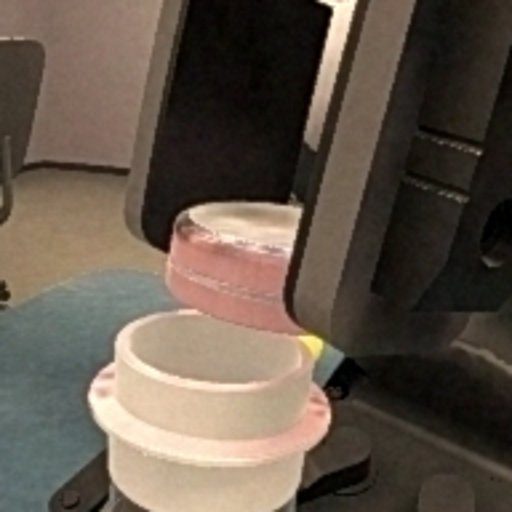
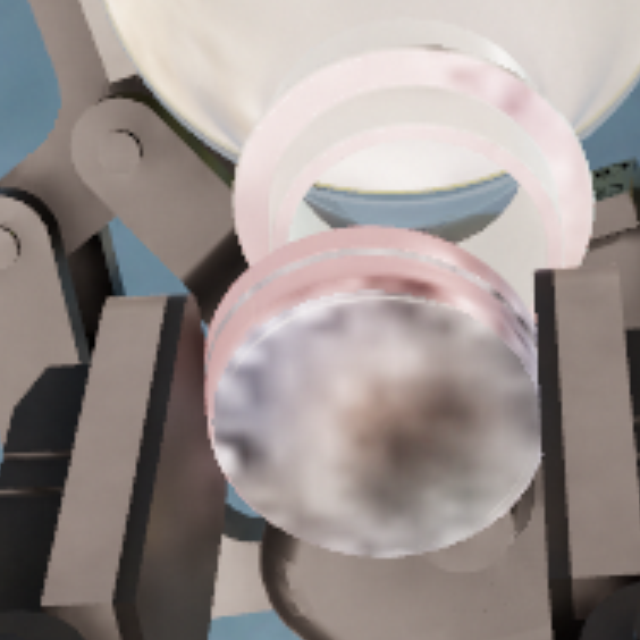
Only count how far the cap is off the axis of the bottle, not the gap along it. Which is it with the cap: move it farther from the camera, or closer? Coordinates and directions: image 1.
Move it closer to the camera, 0.8 mm.
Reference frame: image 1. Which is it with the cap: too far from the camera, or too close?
Too far from the camera, 0.8 mm.
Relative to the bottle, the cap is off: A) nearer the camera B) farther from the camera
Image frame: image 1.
B
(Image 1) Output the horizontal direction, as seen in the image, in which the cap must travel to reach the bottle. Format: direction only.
left
